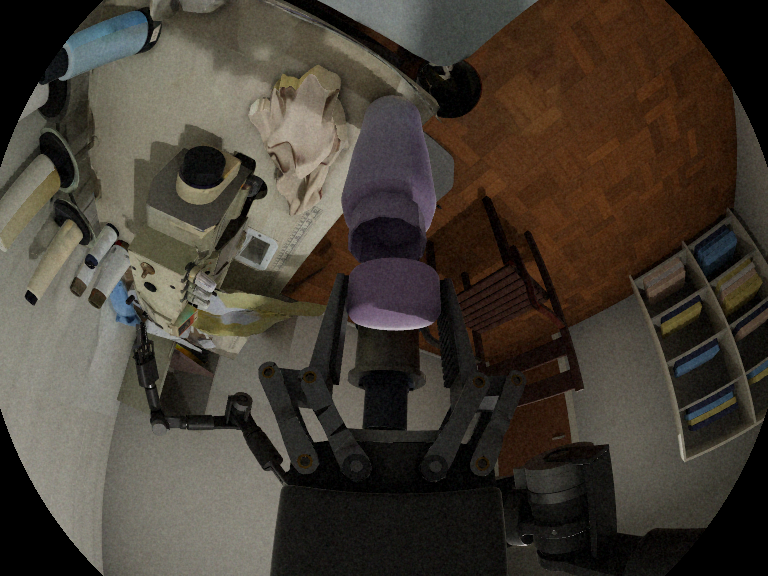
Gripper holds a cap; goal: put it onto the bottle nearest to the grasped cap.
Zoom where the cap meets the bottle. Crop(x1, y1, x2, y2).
crop(310, 200, 480, 370)
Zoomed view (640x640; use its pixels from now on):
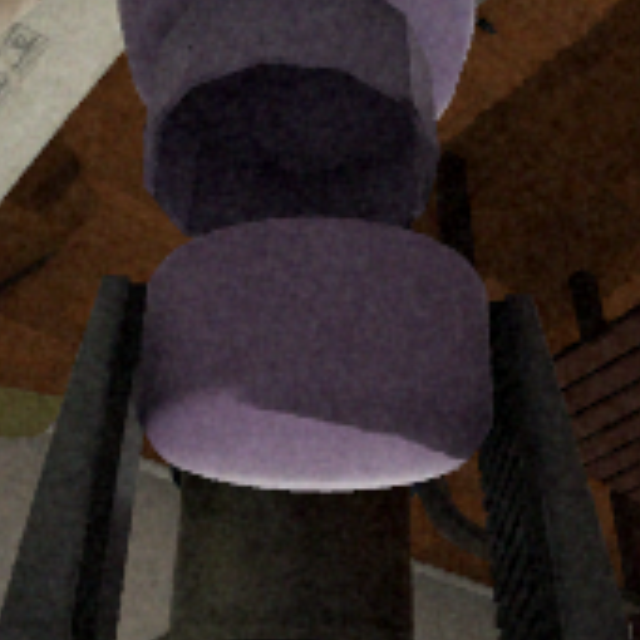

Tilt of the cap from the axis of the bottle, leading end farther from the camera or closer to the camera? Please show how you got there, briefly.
If it were straight, the cap would be seen about 52° from end-on
It's seen about 65° from end-on
Its back end leans 65 - 52 = 13° farther from the camera, so its leading end points closer to the camera
=> closer

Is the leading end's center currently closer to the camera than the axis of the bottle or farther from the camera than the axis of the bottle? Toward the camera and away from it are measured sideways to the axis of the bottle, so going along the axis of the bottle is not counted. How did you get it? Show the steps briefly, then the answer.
Leading end at (316, 295), bottle at (289, 171)
Gap along the axis ≈ 16.0 mm
Pushed straight on, it lands at (318, 223)
Its miss has a component of 51.2 px farther from the camera
Scale that way ≈ 4.05 px/mm
Offset = 51.2 / 4.05 = 12.6 mm
=> farther

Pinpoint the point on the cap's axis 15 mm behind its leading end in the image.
(315, 381)

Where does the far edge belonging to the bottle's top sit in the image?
(287, 267)

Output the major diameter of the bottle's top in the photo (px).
294

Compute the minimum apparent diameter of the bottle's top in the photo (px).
208
